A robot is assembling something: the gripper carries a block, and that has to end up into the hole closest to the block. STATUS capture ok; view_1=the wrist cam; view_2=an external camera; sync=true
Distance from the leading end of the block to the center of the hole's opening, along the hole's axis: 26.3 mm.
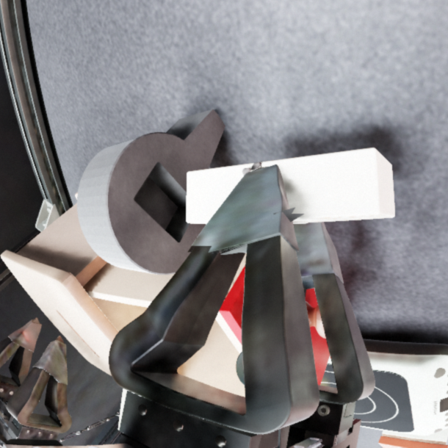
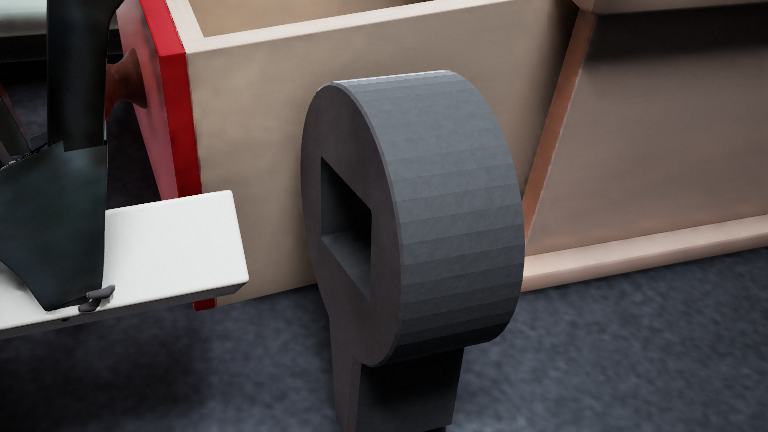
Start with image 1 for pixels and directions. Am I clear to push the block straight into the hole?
No. Swing the block's tail end 6° to the near side, pivoting on its leading end. Roll it 35° clockwise, as seen from its tail end. Then push it straight in.
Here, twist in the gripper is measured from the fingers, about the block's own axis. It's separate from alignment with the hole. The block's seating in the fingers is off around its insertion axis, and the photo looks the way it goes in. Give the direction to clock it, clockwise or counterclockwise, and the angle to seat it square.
clockwise, 19°
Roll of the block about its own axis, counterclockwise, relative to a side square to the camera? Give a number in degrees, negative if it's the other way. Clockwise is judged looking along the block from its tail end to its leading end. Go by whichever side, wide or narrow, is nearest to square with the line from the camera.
-7
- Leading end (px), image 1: (209, 200)
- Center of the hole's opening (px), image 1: (168, 203)
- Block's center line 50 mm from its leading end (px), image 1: (322, 191)
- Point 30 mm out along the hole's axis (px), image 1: (215, 199)
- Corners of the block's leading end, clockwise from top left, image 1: (185, 171), (230, 180), (230, 225), (185, 223)
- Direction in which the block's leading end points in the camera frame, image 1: [-0.86, 0.11, 0.50]
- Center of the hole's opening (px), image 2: (344, 225)
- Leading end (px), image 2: (234, 244)
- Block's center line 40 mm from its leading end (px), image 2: (50, 278)
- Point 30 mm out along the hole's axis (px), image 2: (218, 246)
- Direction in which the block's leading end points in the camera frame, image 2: [0.95, -0.17, 0.27]
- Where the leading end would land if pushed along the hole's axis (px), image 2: (343, 226)
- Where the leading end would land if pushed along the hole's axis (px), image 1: (169, 203)
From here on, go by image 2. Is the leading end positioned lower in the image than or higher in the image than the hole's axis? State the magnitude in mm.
0 mm
